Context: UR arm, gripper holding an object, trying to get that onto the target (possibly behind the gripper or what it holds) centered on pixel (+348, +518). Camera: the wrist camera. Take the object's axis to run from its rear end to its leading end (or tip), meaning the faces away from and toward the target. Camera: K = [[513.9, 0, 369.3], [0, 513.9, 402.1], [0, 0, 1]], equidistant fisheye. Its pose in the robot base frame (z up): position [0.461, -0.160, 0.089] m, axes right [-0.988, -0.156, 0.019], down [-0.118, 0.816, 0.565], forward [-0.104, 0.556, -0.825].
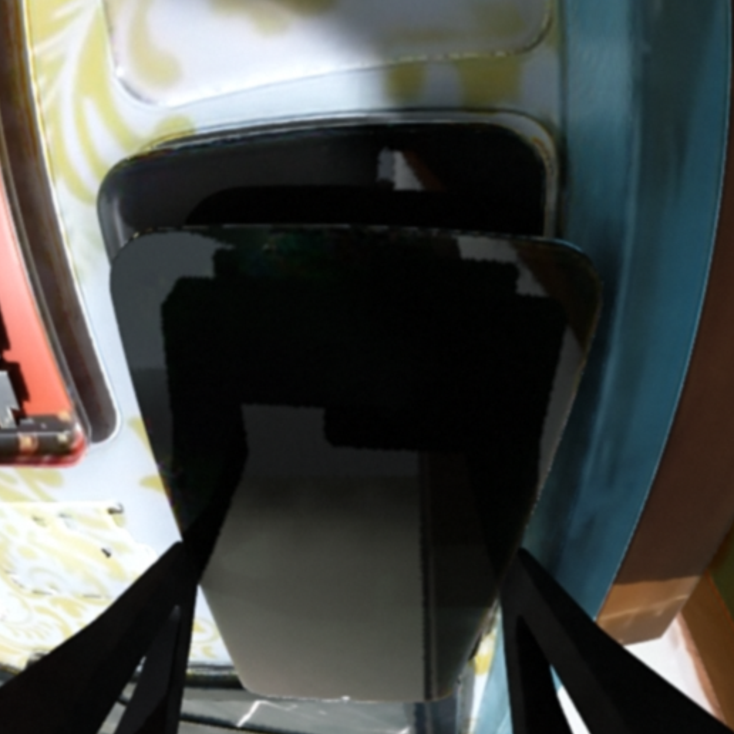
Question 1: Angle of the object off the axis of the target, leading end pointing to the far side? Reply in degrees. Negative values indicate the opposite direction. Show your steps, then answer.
If it were straight, the object would be seen about 54° from end-on
It's seen about 57° from end-on
Its rear end leans 57 - 54 = 3° to the far side, so its leading end points to the near side
Final answer: -3
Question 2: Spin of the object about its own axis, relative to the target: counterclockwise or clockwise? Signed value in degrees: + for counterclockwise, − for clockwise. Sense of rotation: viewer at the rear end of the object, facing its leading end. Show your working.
Across its leading end, its midline runs from (196, 567) to (503, 579)
Matched to the target, that would run from (199, 575) to (505, 571)
So it's rolled about 5° clockwise
Final answer: -5
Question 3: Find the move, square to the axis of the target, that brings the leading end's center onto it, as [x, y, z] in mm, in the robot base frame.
[1.7, -11.6, 0.0]
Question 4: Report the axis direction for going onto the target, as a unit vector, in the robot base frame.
[0.00, 0.00, -1.00]
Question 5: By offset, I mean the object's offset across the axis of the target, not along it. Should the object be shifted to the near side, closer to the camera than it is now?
Yes
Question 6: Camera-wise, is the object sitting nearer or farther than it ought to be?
farther
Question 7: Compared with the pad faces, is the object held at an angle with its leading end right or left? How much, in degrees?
Hard to tell from this view: probably between 10° left and 28° right. I'd look again from closer, or from another side.
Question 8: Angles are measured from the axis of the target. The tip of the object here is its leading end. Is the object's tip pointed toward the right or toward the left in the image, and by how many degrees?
Toward the right, 2°
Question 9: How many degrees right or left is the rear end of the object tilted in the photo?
2° left.
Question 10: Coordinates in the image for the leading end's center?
(348, 578)
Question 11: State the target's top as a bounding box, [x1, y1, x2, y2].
[83, 124, 553, 673]
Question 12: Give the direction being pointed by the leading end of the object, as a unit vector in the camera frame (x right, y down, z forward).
[0.01, -0.61, 0.80]
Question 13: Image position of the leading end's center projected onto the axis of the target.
(347, 547)
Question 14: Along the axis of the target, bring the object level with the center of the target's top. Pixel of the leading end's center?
(349, 550)
